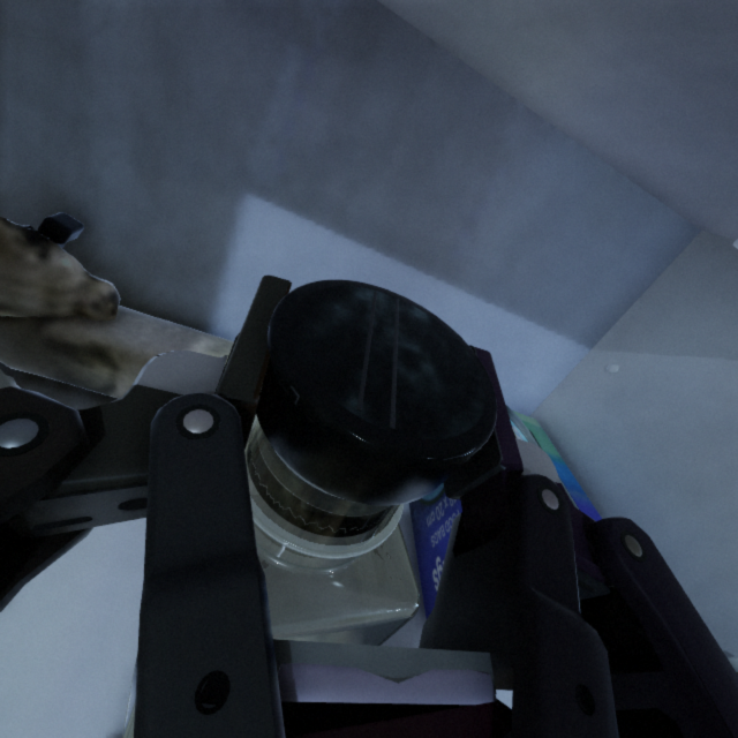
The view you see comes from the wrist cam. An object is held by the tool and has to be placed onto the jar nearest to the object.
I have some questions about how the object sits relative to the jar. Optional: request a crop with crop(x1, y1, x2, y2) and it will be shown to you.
crop(140, 240, 490, 590)
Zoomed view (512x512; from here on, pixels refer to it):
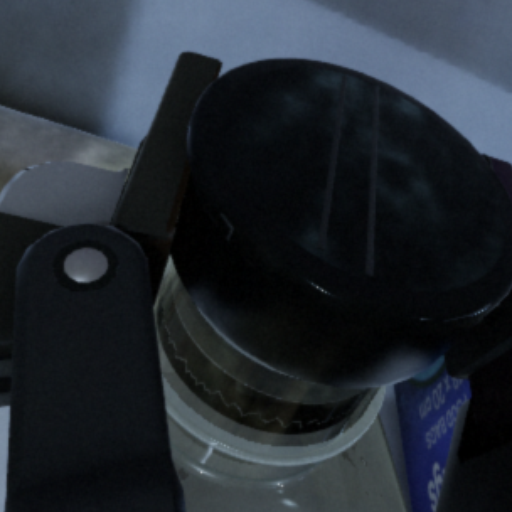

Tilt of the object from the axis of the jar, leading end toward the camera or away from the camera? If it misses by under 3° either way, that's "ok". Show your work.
If it were straight, the object would be seen about 56° from end-on
It's seen about 46° from end-on
Its rear end leans 56 - 46 = 10° toward the camera, so its leading end points away from the camera
=> away

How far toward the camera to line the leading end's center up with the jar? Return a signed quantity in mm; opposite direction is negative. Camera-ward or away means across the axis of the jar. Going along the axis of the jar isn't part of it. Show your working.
Leading end at (325, 238), jar at (299, 278)
Gap along the axis ≈ 13.7 mm
Pushed straight on, it lands at (295, 290)
Its miss has a component of 12.7 px toward the camera
Scale that way ≈ 3.4 px/mm
Offset = 12.7 / 3.4 = 3.7 mm
=> -3.7
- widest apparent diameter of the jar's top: 253 px
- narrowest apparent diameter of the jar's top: 168 px
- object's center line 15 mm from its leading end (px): (360, 180)
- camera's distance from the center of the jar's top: 10.2 cm
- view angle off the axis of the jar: 50°
